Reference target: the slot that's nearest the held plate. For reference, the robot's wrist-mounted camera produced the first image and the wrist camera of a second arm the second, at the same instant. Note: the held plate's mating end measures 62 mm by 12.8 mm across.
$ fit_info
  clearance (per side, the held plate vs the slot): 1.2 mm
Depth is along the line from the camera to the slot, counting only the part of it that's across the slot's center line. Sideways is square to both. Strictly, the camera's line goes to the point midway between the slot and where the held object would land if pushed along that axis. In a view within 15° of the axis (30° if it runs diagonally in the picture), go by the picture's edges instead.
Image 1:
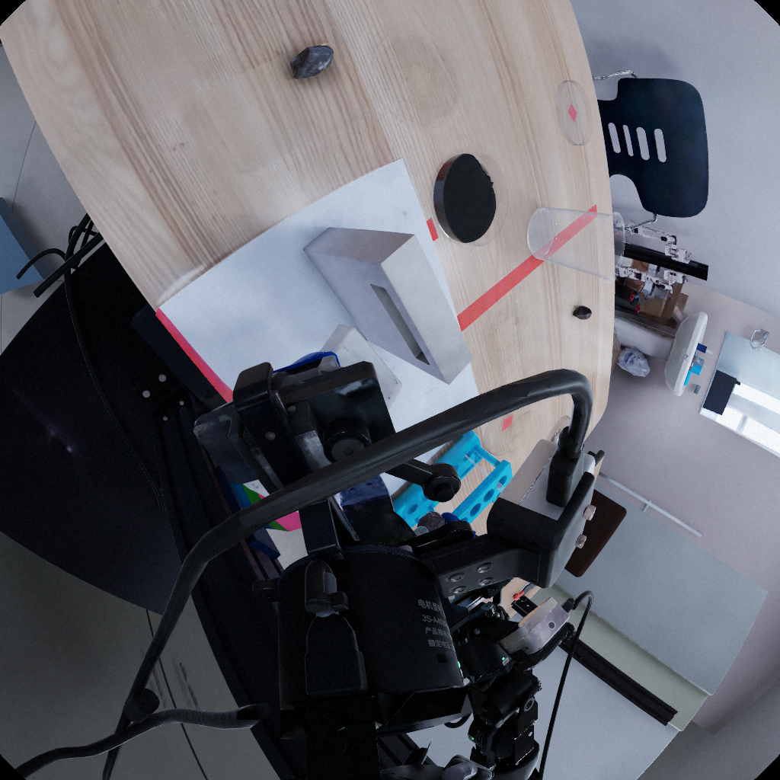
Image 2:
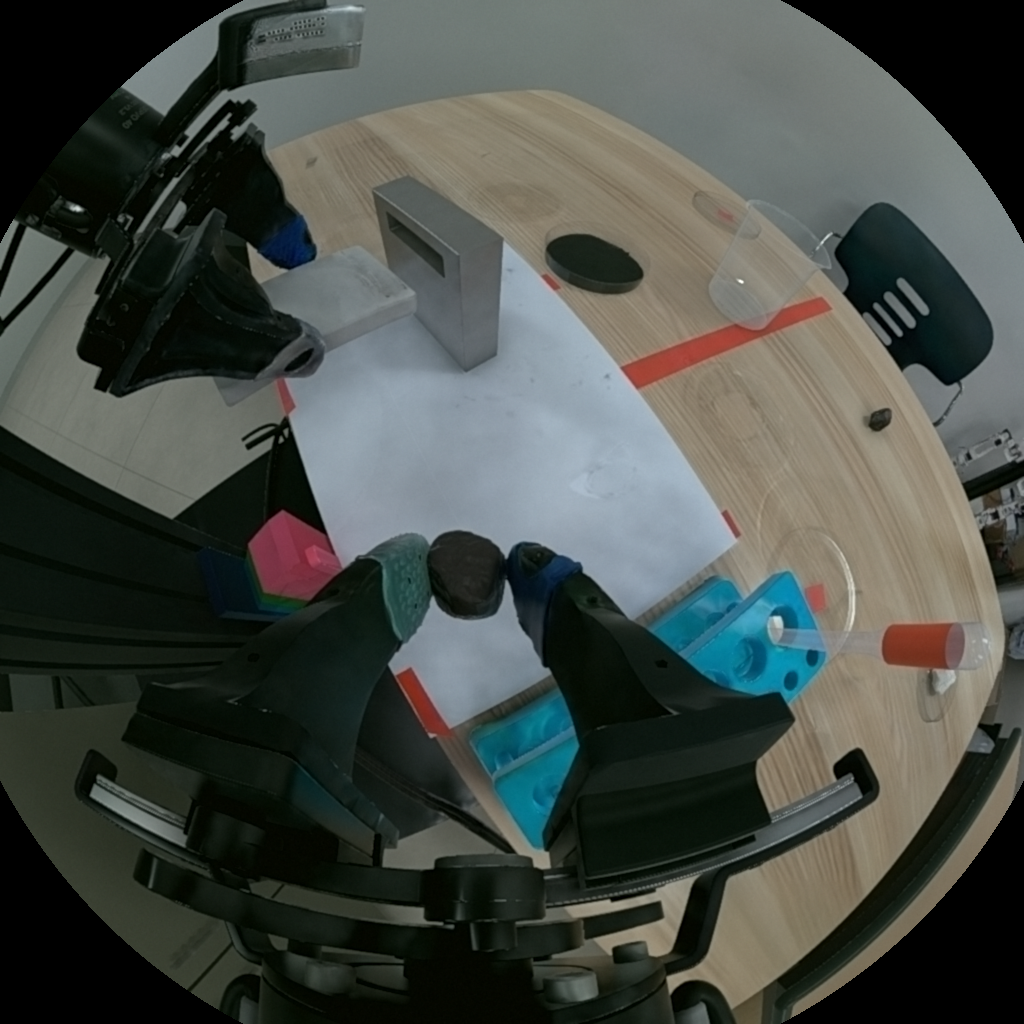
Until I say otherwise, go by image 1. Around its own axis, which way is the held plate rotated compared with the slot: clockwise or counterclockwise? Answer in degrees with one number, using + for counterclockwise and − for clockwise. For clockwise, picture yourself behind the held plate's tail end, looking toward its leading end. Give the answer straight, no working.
-1
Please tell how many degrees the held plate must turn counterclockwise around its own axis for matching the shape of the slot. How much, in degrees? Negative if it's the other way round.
1
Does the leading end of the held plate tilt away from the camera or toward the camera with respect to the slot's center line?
Away
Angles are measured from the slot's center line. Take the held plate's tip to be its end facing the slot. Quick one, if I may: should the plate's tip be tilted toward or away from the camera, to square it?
Toward
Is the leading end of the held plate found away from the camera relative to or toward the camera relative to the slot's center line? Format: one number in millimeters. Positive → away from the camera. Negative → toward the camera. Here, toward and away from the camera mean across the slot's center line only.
11.4
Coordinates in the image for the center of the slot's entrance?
(402, 327)
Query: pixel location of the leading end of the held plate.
(374, 355)
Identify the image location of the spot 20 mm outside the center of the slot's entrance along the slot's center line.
(378, 350)
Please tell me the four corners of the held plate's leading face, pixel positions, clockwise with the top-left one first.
(340, 322), (355, 324), (404, 385), (390, 380)
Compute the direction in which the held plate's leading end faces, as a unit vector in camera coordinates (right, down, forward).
[0.51, -0.82, 0.27]
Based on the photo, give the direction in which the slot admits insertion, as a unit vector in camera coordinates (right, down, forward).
[0.68, -0.71, 0.17]
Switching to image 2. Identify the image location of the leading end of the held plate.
(387, 275)
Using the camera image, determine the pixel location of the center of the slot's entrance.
(413, 241)
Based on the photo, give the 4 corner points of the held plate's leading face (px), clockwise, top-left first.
(361, 243), (419, 293), (417, 312), (361, 261)
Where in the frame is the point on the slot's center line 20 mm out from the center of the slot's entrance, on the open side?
(380, 256)
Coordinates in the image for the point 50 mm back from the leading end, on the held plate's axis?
(301, 310)
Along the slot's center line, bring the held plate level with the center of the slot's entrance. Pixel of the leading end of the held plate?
(421, 259)
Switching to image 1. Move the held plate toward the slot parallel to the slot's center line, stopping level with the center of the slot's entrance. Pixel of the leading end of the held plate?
(398, 331)
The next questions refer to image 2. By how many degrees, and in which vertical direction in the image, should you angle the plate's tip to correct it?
7° up
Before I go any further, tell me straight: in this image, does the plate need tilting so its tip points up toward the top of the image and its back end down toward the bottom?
Yes
